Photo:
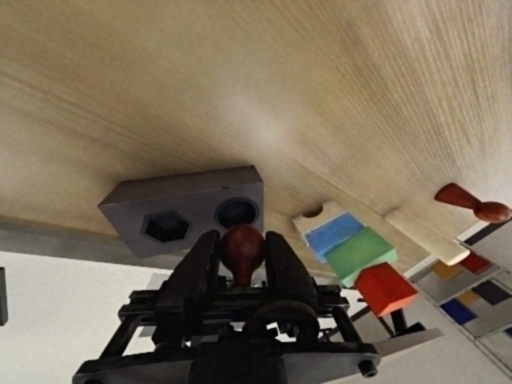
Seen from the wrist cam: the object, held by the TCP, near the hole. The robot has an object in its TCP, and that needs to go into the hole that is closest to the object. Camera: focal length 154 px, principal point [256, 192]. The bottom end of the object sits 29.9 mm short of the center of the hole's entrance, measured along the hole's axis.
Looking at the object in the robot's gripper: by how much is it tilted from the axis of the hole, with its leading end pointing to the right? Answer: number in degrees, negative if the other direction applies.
9
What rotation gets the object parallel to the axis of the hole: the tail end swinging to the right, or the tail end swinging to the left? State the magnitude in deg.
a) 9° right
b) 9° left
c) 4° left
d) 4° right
a
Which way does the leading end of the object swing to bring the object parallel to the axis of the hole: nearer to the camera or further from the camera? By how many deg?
Nearer, 11°
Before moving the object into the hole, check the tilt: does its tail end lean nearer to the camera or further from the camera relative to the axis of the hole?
Nearer
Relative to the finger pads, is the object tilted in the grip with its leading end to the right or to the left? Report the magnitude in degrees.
0°
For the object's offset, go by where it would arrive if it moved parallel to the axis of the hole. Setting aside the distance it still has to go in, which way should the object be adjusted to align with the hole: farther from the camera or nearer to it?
Farther
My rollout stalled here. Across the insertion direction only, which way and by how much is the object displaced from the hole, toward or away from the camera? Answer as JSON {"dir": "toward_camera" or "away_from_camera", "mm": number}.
{"dir": "toward_camera", "mm": 3}
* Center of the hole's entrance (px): [237, 216]
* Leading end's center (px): [243, 239]
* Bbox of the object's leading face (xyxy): [223, 222, 262, 254]
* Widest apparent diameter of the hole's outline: 38 px
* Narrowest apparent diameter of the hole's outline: 28 px
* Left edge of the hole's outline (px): [218, 220]
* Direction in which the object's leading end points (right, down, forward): [-0.07, -0.38, 0.92]
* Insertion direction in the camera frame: [-0.24, -0.53, 0.81]
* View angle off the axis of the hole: 42°
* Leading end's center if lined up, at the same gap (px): [243, 241]
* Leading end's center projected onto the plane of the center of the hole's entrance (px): [237, 213]
